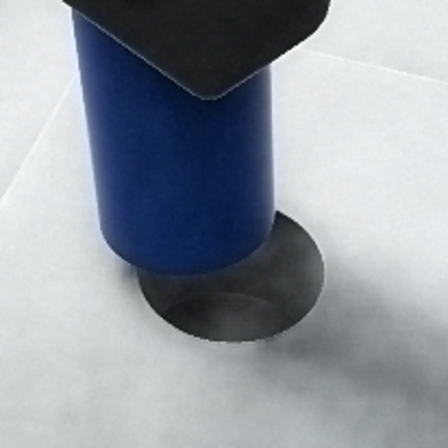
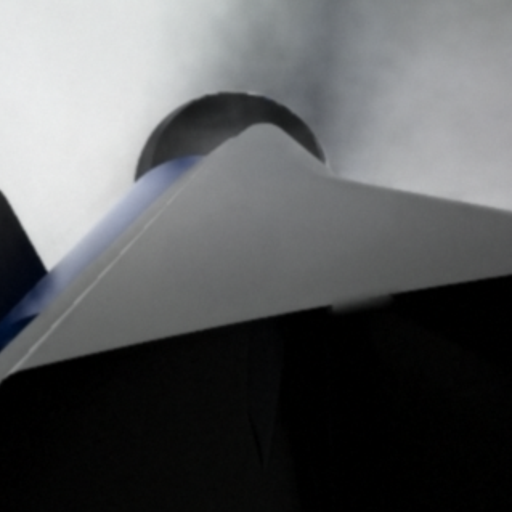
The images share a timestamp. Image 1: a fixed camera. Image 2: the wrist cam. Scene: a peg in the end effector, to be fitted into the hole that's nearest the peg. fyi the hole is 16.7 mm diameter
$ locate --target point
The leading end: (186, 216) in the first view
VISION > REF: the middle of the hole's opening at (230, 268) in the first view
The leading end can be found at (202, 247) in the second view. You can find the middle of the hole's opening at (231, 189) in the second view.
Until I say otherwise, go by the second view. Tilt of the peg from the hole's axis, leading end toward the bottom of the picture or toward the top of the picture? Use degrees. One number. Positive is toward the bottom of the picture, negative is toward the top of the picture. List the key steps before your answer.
Leading end at (202, 247)
10 mm back along its center line: (189, 275)
If it were straight, that would be at (195, 265)
The difference has a component of 10.2 px toward the bottom of the picture
At about 12.79 px/mm, that's 10.2 / 12.79 = 0.8 mm
Its tail end leans asin(0.8 / 10) = 5° that way, so its leading end points toward the top of the picture
=> -5
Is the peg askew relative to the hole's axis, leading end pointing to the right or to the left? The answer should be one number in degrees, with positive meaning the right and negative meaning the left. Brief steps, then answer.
Leading end at (202, 247)
10 mm back along its center line: (189, 275)
If it were straight, that would be at (195, 265)
The difference has a component of 6.8 px to the left
At about 12.95 px/mm, that's 6.8 / 12.95 = 0.5 mm
Its tail end leans asin(0.5 / 10) = 3° that way, so its leading end points to the right
=> 3
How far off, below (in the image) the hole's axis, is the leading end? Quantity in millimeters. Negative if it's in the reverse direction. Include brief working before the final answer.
Leading end at (202, 247), hole at (231, 189)
Gap along the axis ≈ 3.3 mm
Pushed straight in, it lands at (205, 242)
Its miss has a component of 53.6 px toward the bottom of the picture
Scale that way ≈ 11.34 px/mm
Offset = 53.6 / 11.34 = 4.7 mm
=> 4.7
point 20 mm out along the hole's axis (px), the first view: (237, 109)
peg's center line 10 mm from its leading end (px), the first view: (180, 133)
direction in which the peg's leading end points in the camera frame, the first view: [0.10, 0.71, 0.70]
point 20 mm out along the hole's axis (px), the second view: (222, 215)
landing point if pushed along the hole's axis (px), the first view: (186, 240)
